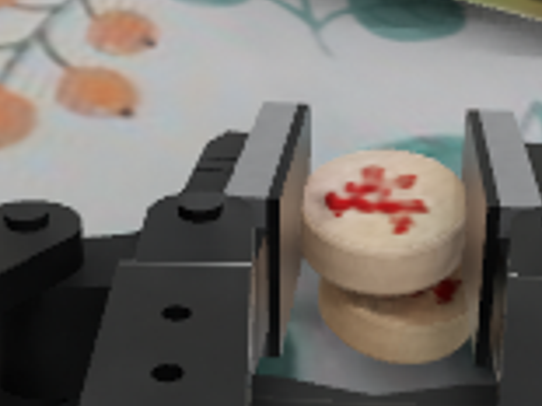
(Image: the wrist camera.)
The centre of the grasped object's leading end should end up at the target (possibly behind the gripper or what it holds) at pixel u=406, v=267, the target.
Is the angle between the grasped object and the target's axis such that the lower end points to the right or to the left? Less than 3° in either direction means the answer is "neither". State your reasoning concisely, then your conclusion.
Lower end at [383, 244]
10 mm back along its center line: [384, 191]
If it were straight, that would be at [395, 192]
The difference has a component of 10.4 px to the left
At about 6.99 px/mm, that's 10.4 / 6.99 = 1.5 mm
Its top leans asin(1.5 / 10) = 9° that way, so its lower end points to the right
So: right
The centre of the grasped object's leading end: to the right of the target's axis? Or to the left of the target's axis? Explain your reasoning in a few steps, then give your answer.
Lower end at [383, 244], target at [406, 267]
Gap along the axis ≈ 4.1 mm
Pushed straight on, it lands at [378, 264]
Its miss has a component of 28.0 px to the left
Scale that way ≈ 6.64 px/mm
Offset = 28.0 / 6.64 = 4.2 mm
So: left
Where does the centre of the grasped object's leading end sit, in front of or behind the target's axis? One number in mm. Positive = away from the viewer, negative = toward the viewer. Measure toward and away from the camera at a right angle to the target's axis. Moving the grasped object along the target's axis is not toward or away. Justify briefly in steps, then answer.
Lower end at [383, 244], target at [406, 267]
Gap along the axis ≈ 4.1 mm
Pushed straight on, it lands at [378, 264]
Its miss has a component of 4.0 px toward the viewer
Scale that way ≈ 4.27 px/mm
Offset = 4.0 / 4.27 = 0.9 mm
So: -0.9
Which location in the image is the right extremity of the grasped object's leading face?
[466, 254]
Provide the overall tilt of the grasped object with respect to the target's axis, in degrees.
9°
